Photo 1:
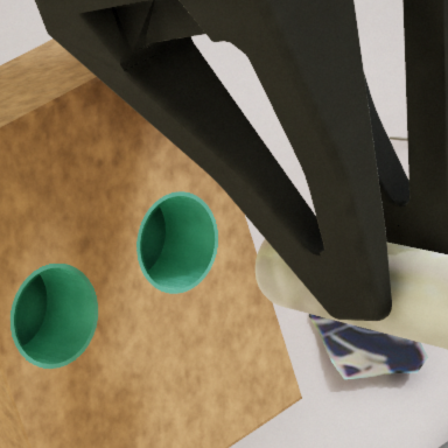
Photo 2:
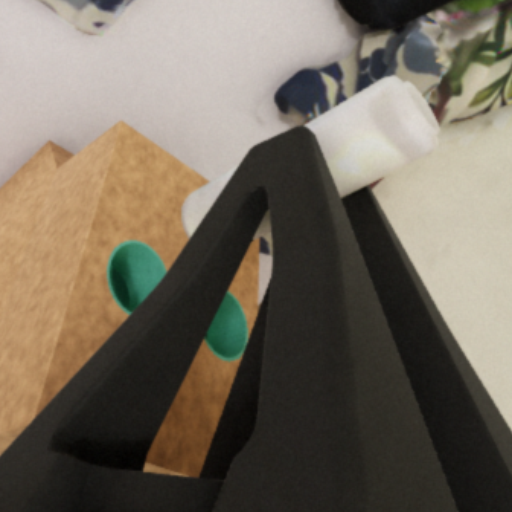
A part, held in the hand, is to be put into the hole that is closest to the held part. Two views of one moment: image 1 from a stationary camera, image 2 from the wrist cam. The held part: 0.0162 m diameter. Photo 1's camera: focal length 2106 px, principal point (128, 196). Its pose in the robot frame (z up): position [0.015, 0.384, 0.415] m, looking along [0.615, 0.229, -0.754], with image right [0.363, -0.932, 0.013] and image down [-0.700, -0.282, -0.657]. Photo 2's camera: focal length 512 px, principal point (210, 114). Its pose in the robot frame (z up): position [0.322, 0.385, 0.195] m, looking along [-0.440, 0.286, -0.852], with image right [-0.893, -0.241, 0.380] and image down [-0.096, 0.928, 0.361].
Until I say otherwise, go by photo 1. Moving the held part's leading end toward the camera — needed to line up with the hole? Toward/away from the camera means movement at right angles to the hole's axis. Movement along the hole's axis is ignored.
yes
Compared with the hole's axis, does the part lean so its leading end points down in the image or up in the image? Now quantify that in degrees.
2 degrees up
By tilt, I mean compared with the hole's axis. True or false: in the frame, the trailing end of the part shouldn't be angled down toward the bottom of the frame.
True
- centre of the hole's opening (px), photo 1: (178, 242)
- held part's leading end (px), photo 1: (280, 262)
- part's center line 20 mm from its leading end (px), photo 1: (349, 279)
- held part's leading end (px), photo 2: (199, 227)
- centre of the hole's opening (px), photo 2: (139, 278)
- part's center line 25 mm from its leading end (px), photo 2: (281, 183)
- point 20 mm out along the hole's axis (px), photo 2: (190, 253)
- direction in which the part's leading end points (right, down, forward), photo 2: [-0.71, 0.49, 0.51]
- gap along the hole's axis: 27 mm
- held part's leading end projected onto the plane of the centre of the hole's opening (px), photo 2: (131, 262)
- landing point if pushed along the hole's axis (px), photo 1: (194, 247)
